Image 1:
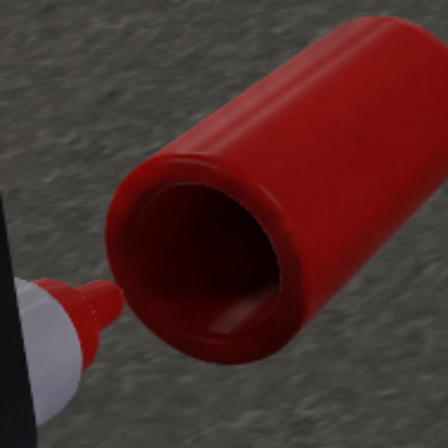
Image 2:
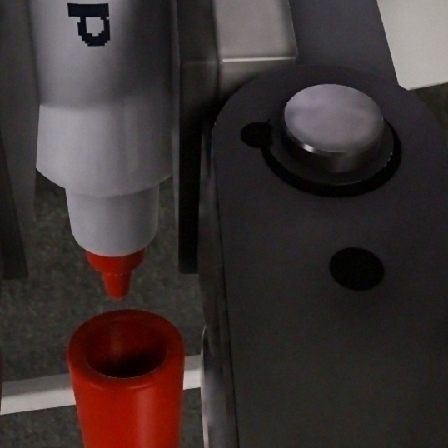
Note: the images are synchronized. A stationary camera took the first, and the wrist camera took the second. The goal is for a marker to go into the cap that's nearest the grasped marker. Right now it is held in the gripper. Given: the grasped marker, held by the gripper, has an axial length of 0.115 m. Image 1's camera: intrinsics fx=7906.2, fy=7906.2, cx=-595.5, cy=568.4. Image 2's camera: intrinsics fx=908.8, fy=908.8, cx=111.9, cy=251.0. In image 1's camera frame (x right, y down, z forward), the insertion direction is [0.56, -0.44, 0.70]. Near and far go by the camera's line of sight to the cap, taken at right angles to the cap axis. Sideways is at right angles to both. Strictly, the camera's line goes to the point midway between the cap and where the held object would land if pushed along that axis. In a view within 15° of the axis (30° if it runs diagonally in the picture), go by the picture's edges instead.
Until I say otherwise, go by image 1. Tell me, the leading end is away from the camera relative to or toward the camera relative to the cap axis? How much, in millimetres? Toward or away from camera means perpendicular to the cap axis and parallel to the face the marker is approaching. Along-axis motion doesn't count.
toward, 2 mm

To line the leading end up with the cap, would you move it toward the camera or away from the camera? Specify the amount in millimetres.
away, 2 mm
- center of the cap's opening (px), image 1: [201, 264]
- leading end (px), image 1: [122, 290]
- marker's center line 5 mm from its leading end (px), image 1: [81, 313]
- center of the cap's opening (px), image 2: [125, 344]
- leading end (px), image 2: [118, 300]
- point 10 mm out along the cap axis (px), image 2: [121, 287]
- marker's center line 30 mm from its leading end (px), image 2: [107, 102]
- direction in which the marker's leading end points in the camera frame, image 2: [0.04, 0.72, 0.70]
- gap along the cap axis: 10 mm
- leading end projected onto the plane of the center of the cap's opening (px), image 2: [123, 358]
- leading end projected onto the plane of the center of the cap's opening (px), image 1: [195, 228]

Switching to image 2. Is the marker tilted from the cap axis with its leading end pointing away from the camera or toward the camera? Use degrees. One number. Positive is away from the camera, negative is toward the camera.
7

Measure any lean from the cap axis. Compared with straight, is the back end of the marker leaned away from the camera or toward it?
Toward the camera

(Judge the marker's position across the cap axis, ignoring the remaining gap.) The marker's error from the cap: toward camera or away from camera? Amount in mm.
Toward camera, 3 mm.

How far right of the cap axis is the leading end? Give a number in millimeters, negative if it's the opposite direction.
0
